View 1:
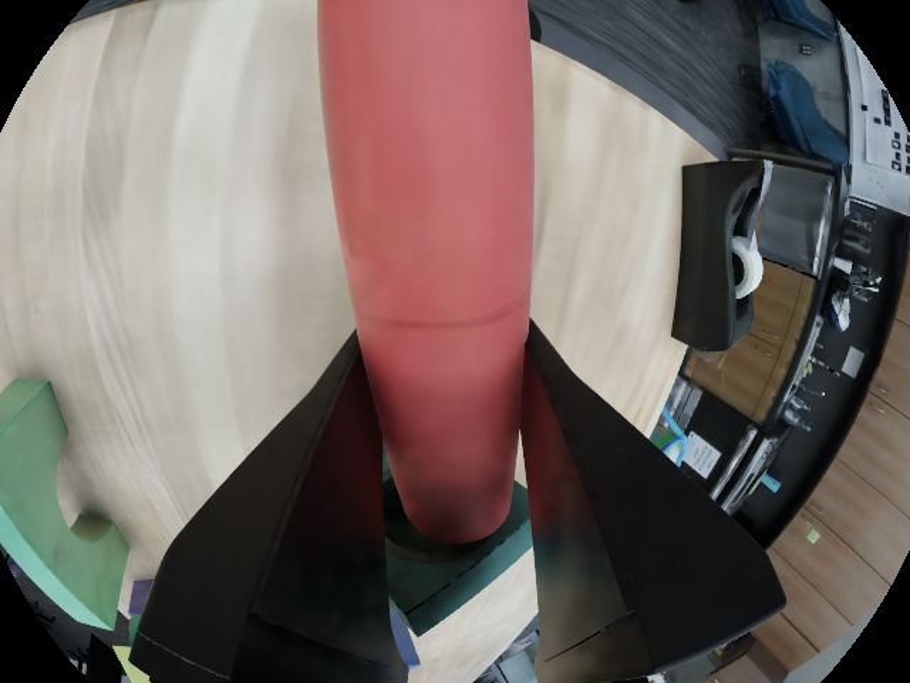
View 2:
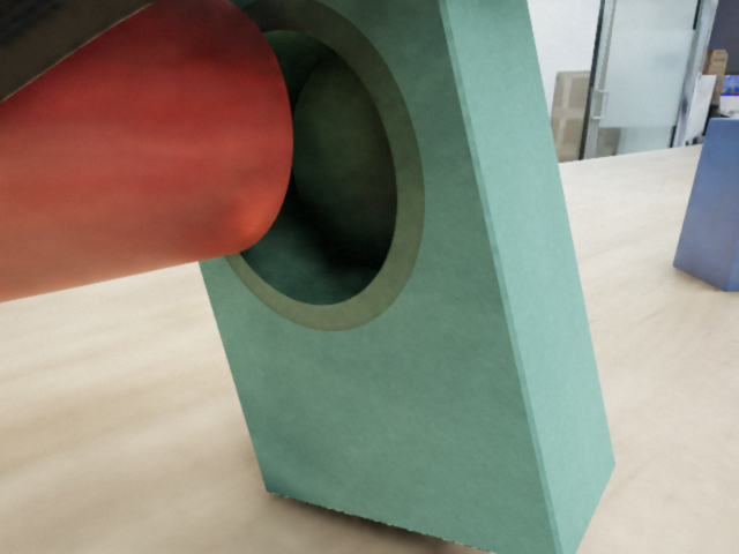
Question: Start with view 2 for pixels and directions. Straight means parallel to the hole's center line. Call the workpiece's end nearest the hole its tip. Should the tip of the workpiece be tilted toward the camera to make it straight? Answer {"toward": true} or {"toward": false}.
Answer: {"toward": true}
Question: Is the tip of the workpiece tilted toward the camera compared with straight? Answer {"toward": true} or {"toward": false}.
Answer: {"toward": false}
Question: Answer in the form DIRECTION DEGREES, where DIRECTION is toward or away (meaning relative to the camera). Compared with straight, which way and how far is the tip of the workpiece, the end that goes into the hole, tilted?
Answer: away 3
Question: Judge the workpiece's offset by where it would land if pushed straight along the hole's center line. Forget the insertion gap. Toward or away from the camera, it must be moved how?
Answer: Toward the camera
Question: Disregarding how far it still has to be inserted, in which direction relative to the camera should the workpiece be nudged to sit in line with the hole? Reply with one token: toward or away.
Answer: toward
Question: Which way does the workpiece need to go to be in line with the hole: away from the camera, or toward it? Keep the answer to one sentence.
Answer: It needs to go toward the camera.
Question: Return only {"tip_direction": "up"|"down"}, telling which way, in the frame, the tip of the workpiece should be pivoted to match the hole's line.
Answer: {"tip_direction": "up"}
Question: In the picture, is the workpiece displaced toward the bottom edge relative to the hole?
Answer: No
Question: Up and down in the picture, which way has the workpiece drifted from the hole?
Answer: Up
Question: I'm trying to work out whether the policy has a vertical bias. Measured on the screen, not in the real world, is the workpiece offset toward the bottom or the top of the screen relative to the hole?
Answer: Top
